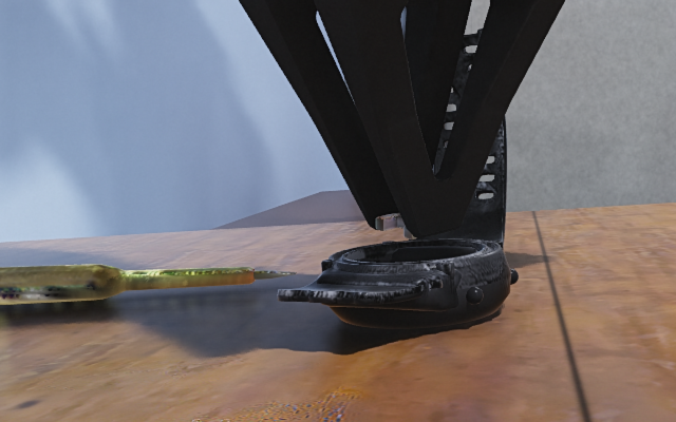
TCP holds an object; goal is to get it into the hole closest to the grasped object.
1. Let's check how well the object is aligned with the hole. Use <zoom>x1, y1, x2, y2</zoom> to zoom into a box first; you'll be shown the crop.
<zoom>220, 100, 500, 380</zoom>
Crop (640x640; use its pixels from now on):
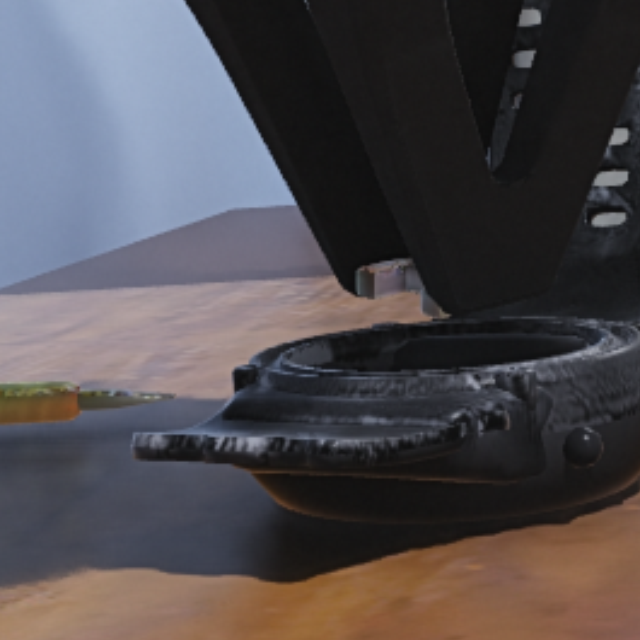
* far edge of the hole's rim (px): (442, 324)
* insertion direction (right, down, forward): [0.08, 0.99, 0.09]
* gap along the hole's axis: 5.3 mm
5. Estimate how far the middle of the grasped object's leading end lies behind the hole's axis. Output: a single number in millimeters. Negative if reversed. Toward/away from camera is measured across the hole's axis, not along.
1.5
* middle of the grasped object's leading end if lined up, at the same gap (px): (440, 299)
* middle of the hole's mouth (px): (444, 345)
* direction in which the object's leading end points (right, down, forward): [0.01, 0.97, 0.24]
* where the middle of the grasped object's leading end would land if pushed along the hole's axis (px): (436, 344)
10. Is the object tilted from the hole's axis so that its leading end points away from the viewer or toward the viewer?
away
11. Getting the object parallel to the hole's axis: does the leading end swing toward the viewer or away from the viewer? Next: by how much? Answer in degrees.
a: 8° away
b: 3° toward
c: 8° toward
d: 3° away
c
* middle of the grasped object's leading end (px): (433, 298)
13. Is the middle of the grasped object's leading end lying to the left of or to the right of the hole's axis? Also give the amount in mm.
left, 0.8 mm
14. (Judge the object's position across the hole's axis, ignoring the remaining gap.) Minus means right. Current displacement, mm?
0.8 mm
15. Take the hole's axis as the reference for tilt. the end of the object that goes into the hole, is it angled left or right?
left
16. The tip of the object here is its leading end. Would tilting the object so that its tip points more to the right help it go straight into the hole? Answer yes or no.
yes
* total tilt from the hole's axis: 10°
